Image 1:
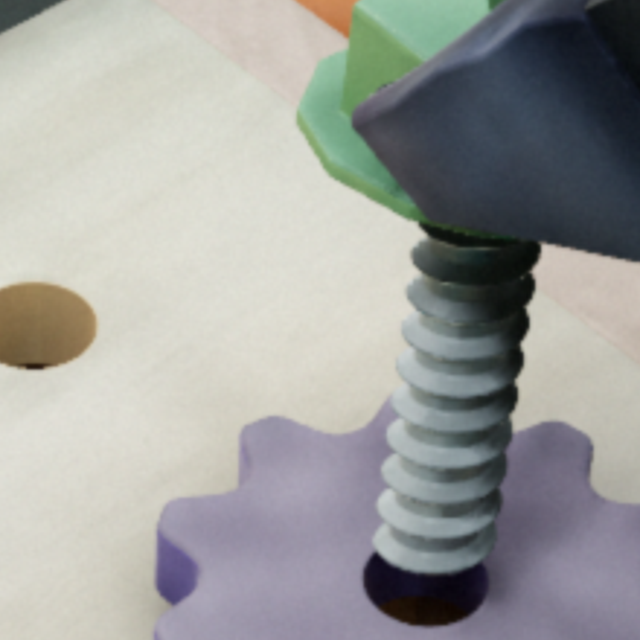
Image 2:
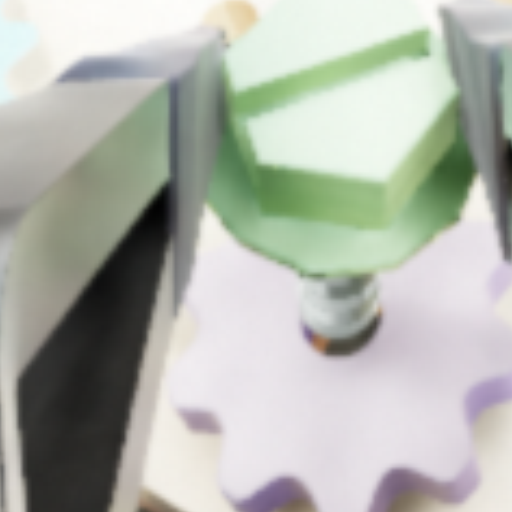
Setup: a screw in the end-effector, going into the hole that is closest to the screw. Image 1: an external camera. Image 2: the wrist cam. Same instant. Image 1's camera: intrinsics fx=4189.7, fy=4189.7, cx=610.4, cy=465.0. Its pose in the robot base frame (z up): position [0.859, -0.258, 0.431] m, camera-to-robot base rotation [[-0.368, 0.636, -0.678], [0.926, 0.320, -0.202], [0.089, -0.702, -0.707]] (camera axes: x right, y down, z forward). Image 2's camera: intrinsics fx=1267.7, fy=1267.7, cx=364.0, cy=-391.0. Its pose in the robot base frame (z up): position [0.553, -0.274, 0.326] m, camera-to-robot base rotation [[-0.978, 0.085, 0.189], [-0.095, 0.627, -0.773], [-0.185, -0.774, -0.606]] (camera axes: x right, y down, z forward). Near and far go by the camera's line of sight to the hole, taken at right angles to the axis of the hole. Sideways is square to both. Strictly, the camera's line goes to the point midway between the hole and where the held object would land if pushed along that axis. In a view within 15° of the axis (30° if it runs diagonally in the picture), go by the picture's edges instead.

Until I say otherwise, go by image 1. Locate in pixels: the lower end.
(428, 553)

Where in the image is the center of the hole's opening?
(426, 579)

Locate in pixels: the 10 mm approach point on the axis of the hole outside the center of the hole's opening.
(432, 507)

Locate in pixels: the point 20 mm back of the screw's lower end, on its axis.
(453, 378)

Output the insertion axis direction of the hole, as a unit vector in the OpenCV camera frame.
[-0.09, 0.70, 0.71]

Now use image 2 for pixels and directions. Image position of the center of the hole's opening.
(340, 311)

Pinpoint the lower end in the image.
(335, 300)

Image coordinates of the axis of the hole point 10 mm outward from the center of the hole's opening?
(326, 280)

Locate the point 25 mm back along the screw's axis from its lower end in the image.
(335, 214)

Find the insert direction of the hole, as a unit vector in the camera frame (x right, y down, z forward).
[0.18, 0.77, 0.61]

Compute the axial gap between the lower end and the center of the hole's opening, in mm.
3.7

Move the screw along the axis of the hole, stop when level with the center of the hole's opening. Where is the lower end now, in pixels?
(340, 312)

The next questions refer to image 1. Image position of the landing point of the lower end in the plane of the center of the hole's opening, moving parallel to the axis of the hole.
(426, 579)

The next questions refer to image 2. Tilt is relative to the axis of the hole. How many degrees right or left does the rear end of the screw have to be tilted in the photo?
10° left.

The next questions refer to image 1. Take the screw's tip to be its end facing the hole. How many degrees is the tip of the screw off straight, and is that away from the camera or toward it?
11°, toward the camera

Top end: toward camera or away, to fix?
toward
